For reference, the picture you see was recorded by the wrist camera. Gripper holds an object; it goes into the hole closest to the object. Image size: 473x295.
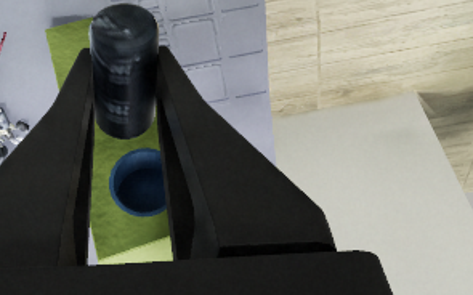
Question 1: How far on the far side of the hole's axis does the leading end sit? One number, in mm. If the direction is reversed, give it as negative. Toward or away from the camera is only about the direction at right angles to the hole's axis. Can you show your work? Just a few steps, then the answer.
Leading end at (124, 116), hole at (144, 180)
Gap along the axis ≈ 15.7 mm
Pushed straight in, it lands at (128, 142)
Its miss has a component of 40.6 px away from the camera
Scale that way ≈ 2.81 px/mm
Offset = 40.6 / 2.81 = 14.4 mm
Final answer: 14.4
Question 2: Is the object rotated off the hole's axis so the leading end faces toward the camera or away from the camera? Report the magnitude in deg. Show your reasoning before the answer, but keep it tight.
If it were straight, the object would be seen about 32° from end-on
It's seen about 37° from end-on
Its tail end leans 37 - 32 = 5° away from the camera, so its leading end points toward the camera
Final answer: Toward, 5°
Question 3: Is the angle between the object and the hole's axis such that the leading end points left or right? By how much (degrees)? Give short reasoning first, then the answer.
Leading end at (124, 116)
30 mm back along its center line: (123, 50)
If it were straight, that would be at (115, 58)
The difference has a component of 9.0 px right
At about 3.57 px/mm, that's 9.0 / 3.57 = 2.5 mm
Its tail end leans asin(2.5 / 30) = 5° that way, so its leading end points left
Final answer: Left, 5°
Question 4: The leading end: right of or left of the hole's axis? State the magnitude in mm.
Left, 3.3 mm
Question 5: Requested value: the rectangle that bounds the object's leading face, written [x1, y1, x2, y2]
[95, 93, 153, 141]
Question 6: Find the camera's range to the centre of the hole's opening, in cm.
18.5 cm
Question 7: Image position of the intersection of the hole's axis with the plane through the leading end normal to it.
(141, 156)
